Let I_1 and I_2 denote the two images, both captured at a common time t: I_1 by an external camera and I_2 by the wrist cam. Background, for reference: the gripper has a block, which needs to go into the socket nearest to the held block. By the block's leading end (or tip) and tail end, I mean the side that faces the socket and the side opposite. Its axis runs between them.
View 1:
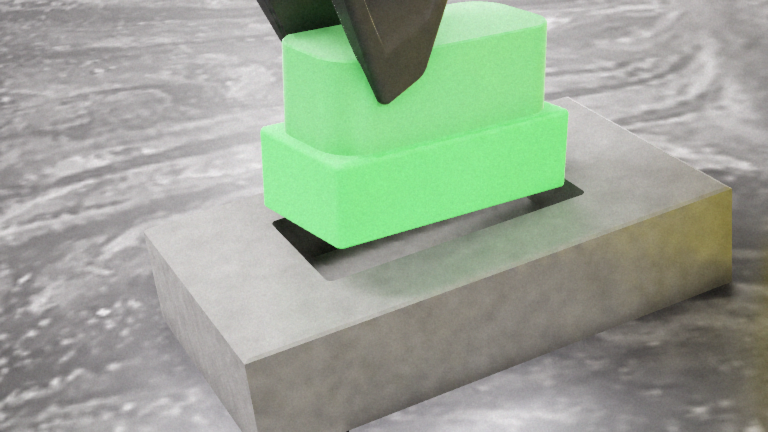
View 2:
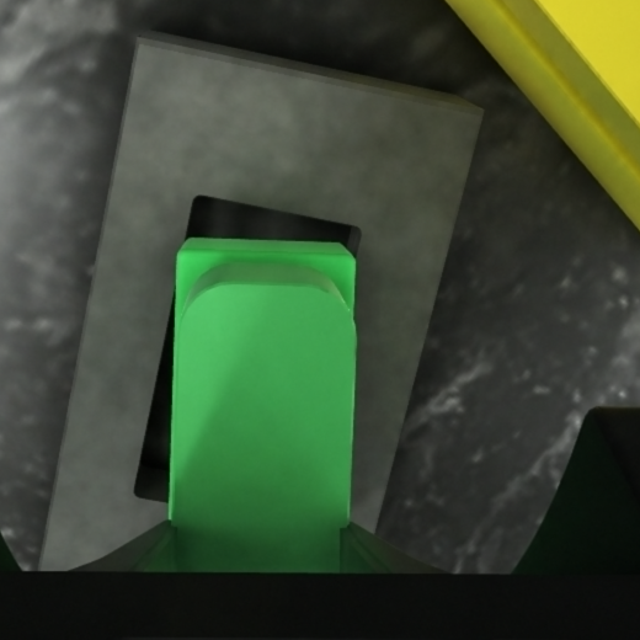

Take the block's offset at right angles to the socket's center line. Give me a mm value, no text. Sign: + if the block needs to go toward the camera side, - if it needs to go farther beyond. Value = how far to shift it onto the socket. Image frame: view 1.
-4.8
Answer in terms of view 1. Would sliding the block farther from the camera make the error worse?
No
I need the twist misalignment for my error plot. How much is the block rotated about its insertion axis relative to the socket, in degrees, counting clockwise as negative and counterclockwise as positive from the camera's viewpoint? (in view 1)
9.8°
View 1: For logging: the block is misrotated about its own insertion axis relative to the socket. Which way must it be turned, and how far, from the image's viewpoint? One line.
clockwise 9.8 degrees
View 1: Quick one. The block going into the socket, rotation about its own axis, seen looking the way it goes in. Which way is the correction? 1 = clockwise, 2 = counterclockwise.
1
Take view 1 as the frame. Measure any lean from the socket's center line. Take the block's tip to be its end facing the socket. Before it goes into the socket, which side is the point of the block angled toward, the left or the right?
It's angled toward the left.
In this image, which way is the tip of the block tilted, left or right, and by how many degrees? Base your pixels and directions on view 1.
Left, 6.4 degrees
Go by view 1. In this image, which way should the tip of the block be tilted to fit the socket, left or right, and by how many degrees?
Right, 6.4 degrees
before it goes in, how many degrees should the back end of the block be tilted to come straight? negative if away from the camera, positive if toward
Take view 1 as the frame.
+5.6°
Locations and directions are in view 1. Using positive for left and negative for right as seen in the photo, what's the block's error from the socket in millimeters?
+2.0 mm
